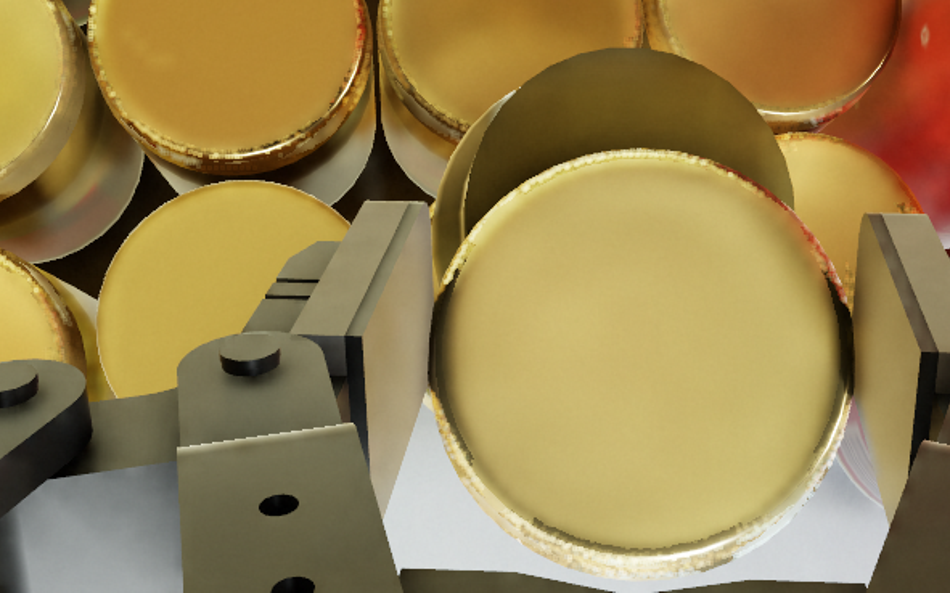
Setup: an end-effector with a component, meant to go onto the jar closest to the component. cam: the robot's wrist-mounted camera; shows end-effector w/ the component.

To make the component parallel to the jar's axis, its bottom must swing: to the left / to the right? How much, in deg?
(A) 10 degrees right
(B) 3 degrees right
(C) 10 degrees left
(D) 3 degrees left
C
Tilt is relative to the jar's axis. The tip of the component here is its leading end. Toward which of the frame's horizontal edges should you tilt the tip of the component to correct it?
Toward the top edge
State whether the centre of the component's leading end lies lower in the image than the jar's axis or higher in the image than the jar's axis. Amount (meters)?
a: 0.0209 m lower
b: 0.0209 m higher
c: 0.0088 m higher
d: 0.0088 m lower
a
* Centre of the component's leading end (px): (640, 365)
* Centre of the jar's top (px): (634, 207)
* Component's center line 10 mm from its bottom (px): (640, 345)
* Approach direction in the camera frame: [-0.14, 0.18, 0.97]
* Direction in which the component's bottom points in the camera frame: [0.02, 0.34, 0.94]
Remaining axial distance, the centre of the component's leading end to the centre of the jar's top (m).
Unclear when looking along the axis: about 0.0000 to 0.0100 m. A side view would settle it.
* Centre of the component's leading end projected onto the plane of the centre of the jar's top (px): (630, 368)
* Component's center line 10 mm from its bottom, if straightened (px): (655, 359)
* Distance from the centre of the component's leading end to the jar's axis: 0.0209 m
